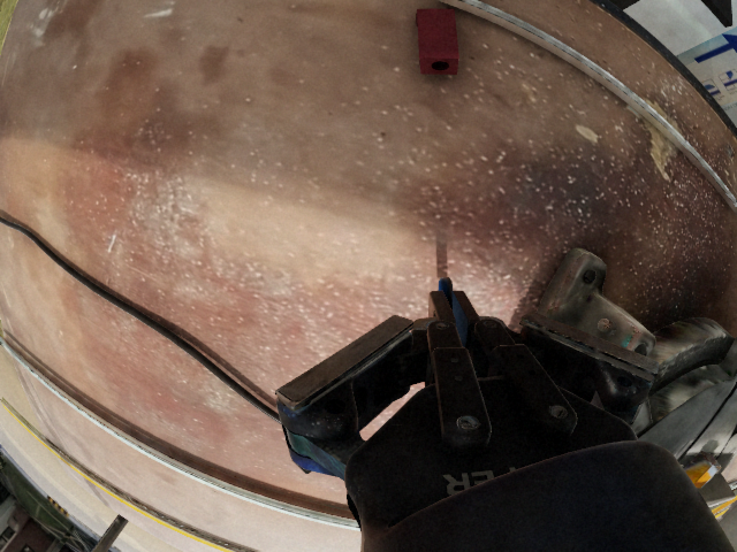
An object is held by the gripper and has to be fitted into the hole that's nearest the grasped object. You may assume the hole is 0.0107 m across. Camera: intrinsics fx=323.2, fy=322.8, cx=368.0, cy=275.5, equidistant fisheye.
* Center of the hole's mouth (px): (440, 65)
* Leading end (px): (445, 277)
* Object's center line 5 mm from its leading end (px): (445, 286)
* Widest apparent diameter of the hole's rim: 18 px
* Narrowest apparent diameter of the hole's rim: 9 px
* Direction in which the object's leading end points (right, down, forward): [0.00, -0.98, 0.19]
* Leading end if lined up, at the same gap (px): (441, 277)
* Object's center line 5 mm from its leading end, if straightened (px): (444, 286)
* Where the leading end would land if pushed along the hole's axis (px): (443, 65)

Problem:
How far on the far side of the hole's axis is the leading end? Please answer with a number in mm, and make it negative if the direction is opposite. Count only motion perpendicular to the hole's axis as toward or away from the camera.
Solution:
-0.1

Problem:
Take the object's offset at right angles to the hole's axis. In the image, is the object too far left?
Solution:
No

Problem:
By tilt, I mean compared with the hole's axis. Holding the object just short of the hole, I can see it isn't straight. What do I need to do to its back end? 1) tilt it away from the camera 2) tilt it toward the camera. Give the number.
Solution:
1

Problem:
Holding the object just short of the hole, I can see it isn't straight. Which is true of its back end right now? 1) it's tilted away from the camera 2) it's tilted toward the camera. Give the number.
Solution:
2

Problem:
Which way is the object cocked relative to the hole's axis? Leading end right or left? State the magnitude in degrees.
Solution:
Left, 5°
